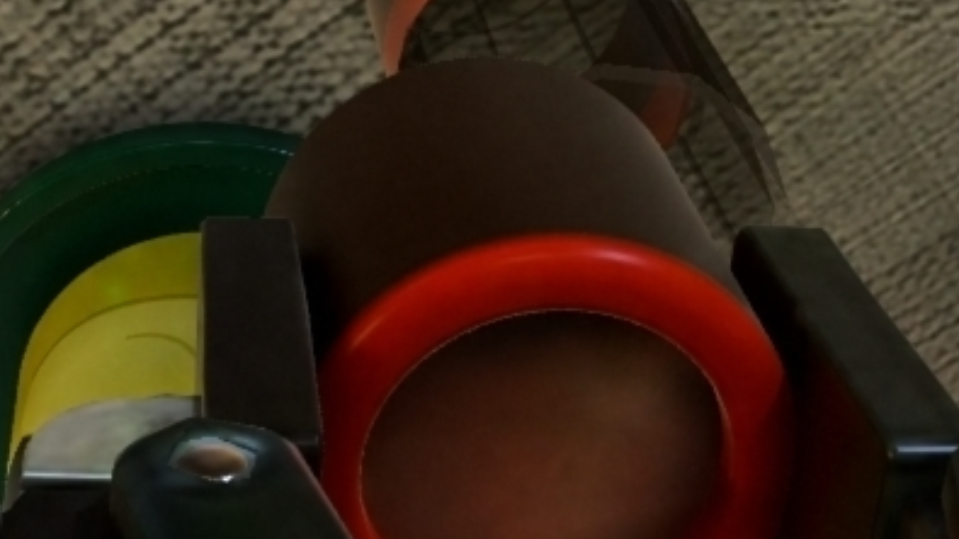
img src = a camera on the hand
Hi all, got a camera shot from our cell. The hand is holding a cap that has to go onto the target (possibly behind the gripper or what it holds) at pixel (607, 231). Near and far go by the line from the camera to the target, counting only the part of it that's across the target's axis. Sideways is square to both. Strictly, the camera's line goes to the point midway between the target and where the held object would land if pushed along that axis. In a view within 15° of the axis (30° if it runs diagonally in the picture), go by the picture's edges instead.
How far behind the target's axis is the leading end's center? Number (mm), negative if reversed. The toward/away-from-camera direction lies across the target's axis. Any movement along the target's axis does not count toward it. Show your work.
Leading end at [471, 257], target at [607, 231]
Gap along the axis ≈ 5.2 mm
Pushed straight on, it lands at [464, 231]
Its miss has a component of 45.3 px toward the viewer
Scale that way ≈ 9.61 px/mm
Offset = 45.3 / 9.61 = 4.7 mm
Answer: -4.7
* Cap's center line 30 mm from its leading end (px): [521, 434]
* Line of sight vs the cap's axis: 28 degrees
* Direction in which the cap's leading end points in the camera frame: [-0.02, -0.42, 0.91]
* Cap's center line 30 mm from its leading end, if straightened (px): [522, 441]
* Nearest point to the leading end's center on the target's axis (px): [618, 257]
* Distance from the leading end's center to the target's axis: 13.2 mm
